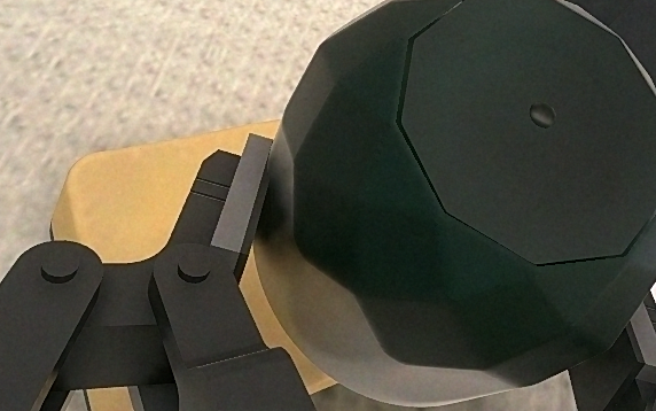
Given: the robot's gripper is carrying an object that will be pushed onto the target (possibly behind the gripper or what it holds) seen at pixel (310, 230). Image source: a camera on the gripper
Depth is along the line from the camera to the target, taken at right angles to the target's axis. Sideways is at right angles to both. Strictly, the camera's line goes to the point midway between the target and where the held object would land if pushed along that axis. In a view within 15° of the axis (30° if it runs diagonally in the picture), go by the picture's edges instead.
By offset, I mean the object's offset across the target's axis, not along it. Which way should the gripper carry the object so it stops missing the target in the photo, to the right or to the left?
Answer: It should carry it to the left.
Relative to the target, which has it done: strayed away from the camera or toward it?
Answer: toward
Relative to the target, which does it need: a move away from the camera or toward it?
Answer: away
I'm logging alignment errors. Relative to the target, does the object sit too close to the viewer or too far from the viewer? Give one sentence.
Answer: It sits too close to the viewer.
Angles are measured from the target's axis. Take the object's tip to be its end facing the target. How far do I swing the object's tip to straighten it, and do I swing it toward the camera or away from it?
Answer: 15°, toward the camera
